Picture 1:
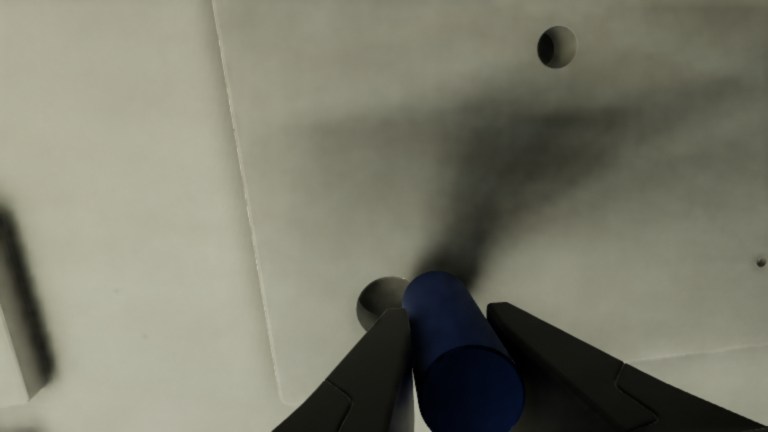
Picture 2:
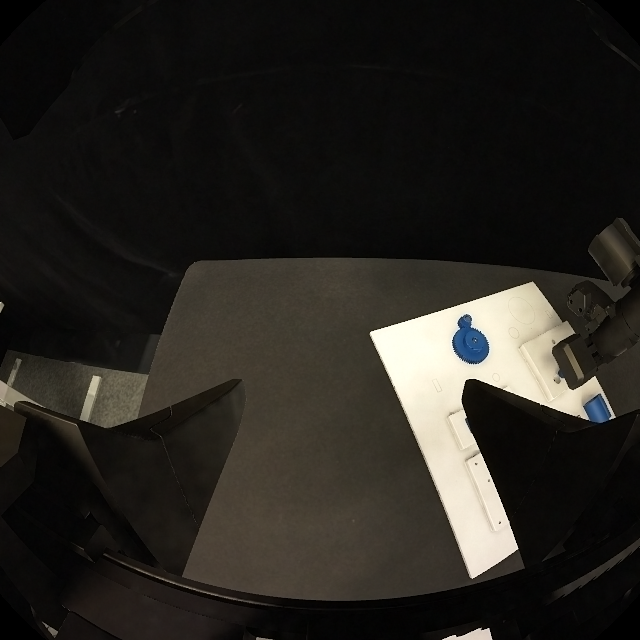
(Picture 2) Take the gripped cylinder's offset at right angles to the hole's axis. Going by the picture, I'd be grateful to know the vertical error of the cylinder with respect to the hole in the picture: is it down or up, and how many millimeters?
Up, 1.9 mm
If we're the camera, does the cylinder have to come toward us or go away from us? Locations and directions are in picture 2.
toward us
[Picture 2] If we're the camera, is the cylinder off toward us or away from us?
away from us
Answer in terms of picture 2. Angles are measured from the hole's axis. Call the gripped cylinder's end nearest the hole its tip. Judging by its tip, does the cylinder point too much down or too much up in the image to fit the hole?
down
